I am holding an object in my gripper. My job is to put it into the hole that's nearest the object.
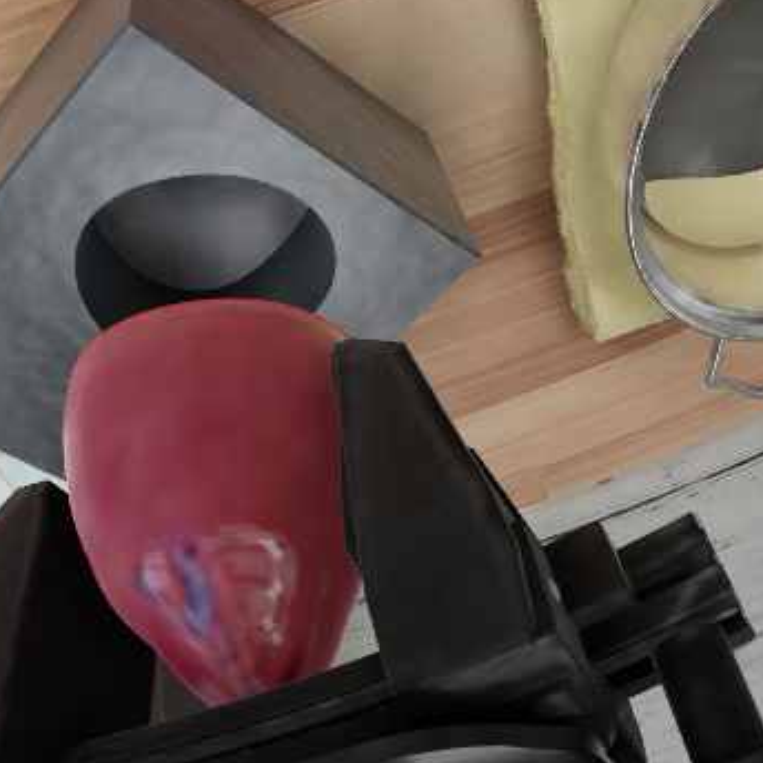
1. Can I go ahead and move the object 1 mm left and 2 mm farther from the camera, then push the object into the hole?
Yes. It's already straight, so go ahead.
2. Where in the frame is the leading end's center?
[219, 413]
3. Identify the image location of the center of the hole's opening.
[204, 284]
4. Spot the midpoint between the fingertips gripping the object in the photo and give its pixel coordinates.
[233, 472]
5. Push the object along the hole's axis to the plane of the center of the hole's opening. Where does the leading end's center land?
[208, 272]
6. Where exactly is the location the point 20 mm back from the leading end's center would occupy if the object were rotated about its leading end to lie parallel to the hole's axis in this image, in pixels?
[228, 528]
